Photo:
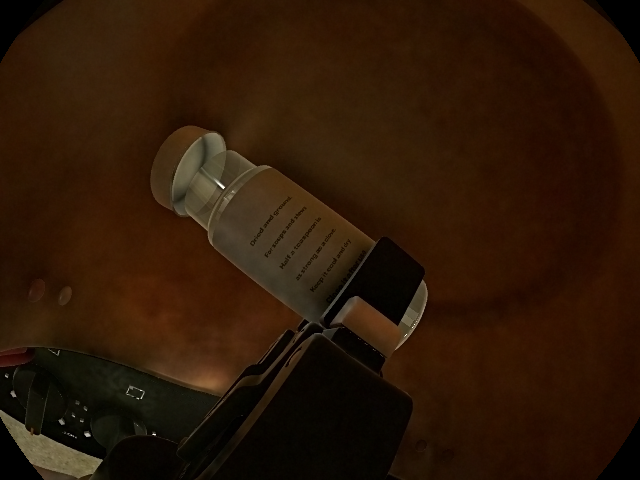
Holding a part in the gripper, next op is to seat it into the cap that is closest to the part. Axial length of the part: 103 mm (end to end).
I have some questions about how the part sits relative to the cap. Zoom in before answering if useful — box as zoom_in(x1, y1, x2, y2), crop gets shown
zoom_in(120, 30, 430, 340)
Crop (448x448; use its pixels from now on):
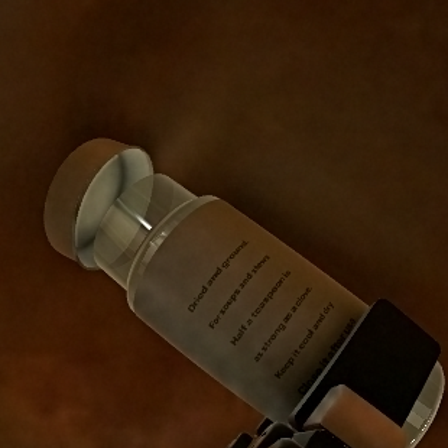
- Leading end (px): (135,223)
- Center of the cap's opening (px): (116,209)
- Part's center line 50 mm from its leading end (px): (259,318)
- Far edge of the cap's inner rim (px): (141,221)
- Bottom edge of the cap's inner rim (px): (92,269)
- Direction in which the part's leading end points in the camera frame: [-0.80, -0.60, 0.03]
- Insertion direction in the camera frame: [-0.91, -0.41, 0.00]
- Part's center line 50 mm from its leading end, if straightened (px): (278,287)
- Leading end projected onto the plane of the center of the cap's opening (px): (124,218)
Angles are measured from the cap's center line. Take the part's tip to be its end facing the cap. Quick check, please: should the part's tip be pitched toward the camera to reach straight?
Yes
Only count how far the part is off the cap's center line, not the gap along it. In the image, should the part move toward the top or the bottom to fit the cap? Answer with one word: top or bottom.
top
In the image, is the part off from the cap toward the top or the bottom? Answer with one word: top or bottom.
bottom
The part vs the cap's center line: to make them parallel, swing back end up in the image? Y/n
Yes
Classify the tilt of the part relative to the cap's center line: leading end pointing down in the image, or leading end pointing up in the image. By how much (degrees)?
Up, 12 degrees
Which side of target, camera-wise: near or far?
Far.
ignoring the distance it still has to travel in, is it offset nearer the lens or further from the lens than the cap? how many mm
further from the lens, 6.7 mm
